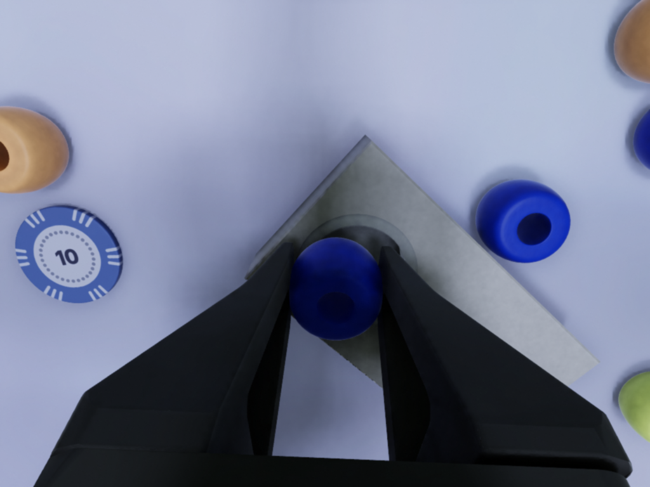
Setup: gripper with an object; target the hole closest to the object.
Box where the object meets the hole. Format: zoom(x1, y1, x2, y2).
zoom(220, 140, 440, 360)
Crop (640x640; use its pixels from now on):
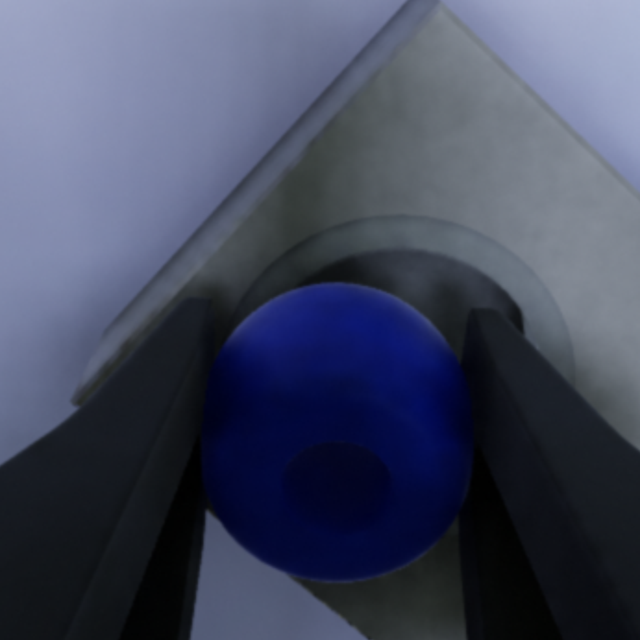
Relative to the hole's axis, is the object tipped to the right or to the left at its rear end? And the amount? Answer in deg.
Left, 1.3°
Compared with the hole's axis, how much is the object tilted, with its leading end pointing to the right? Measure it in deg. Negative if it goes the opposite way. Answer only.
1.3
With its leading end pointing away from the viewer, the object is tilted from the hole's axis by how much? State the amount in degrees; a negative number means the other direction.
-8.1
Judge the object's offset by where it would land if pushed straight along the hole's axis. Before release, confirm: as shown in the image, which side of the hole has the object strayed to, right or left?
Left
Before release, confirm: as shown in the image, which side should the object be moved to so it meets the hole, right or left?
Right
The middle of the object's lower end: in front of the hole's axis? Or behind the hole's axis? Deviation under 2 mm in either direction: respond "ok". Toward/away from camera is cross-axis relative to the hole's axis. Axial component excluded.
In front
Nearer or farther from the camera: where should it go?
farther
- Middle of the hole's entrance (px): (395, 387)
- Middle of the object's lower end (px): (336, 376)
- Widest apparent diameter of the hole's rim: 294 px
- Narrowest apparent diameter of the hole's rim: 268 px
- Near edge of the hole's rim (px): (383, 248)
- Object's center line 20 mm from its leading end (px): (336, 483)
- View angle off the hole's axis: 23.3°
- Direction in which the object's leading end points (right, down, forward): [0.02, -0.46, 0.89]
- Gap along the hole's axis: 3.0 mm
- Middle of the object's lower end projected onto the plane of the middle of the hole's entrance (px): (335, 366)
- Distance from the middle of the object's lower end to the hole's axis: 7.3 mm
